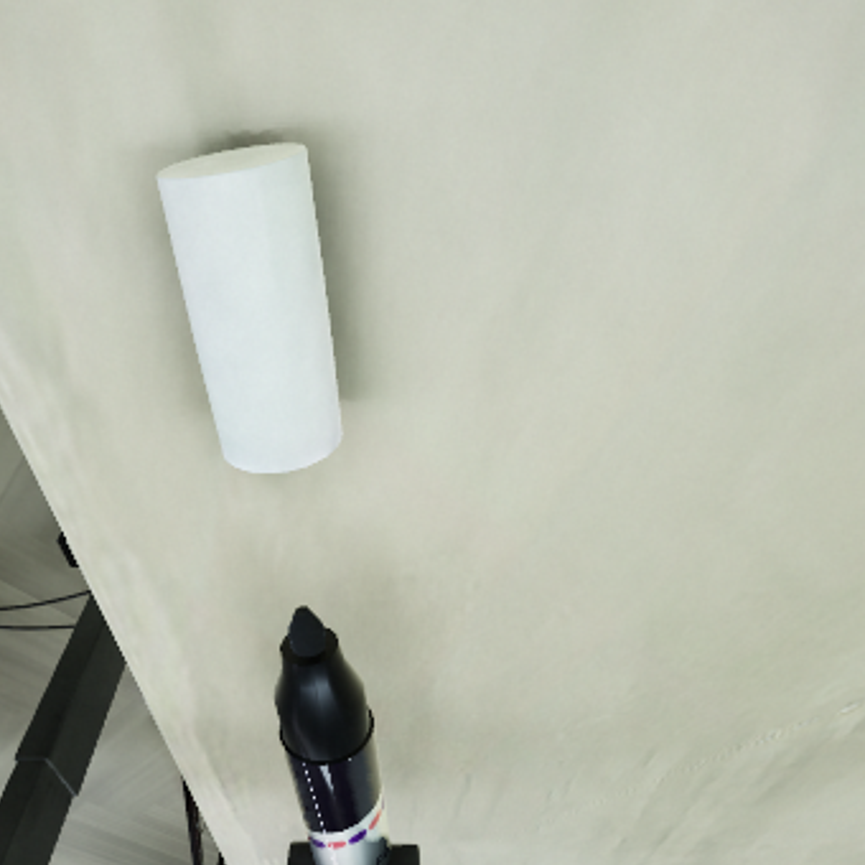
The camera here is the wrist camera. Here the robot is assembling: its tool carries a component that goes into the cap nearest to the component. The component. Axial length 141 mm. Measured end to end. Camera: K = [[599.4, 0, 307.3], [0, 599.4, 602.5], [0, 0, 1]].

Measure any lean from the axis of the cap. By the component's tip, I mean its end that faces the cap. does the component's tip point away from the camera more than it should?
yes
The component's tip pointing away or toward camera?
away
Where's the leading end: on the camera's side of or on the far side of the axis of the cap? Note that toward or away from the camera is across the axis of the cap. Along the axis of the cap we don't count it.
camera's side
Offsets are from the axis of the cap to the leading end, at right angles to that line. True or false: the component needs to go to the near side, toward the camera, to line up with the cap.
False
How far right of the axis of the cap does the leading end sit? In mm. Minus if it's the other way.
-2
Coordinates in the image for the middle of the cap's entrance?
[282, 440]
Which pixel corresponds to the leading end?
[301, 608]
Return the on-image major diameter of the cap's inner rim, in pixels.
117 px
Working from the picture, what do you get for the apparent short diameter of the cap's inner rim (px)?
57 px
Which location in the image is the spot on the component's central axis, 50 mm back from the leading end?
[345, 819]
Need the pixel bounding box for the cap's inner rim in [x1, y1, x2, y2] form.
[224, 412, 340, 472]
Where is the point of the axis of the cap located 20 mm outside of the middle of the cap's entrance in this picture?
[305, 566]
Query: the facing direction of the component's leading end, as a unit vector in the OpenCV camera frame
[-0.15, -0.77, -0.62]
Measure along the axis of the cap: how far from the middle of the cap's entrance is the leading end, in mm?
18 mm
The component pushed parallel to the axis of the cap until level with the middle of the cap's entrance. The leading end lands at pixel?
[277, 487]
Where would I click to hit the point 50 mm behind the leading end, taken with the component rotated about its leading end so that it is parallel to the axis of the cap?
[339, 799]
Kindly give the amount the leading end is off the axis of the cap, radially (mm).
10 mm
